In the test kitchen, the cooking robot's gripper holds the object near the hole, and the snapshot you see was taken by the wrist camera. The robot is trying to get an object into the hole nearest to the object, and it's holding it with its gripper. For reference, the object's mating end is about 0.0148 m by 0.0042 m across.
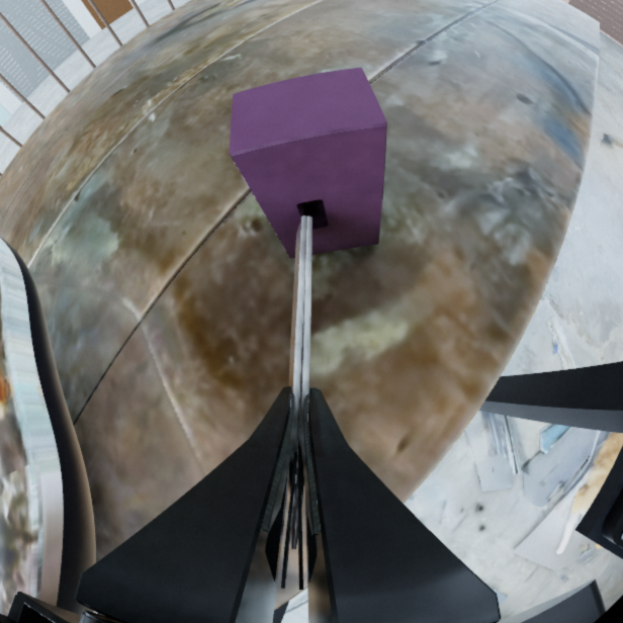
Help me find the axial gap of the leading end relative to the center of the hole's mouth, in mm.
4

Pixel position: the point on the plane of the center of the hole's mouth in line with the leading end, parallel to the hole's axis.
(303, 216)

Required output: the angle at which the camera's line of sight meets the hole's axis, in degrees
58

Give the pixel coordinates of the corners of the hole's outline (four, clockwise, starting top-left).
(296, 203), (322, 198), (328, 226), (306, 230)

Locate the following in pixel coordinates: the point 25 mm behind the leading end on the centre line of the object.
(301, 288)

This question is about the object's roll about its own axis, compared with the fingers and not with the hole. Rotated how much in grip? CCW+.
-8°

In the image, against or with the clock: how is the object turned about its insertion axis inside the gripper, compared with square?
with the clock

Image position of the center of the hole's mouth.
(313, 215)

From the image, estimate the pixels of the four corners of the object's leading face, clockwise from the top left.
(301, 214), (312, 215), (306, 234), (296, 233)

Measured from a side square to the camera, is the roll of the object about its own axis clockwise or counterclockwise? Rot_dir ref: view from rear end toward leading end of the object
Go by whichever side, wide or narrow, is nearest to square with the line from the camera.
clockwise

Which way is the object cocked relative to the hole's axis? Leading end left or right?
right

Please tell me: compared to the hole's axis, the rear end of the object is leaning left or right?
left

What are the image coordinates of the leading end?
(304, 225)

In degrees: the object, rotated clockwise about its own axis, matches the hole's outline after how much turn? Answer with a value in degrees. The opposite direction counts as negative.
-19

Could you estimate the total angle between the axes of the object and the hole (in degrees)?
8
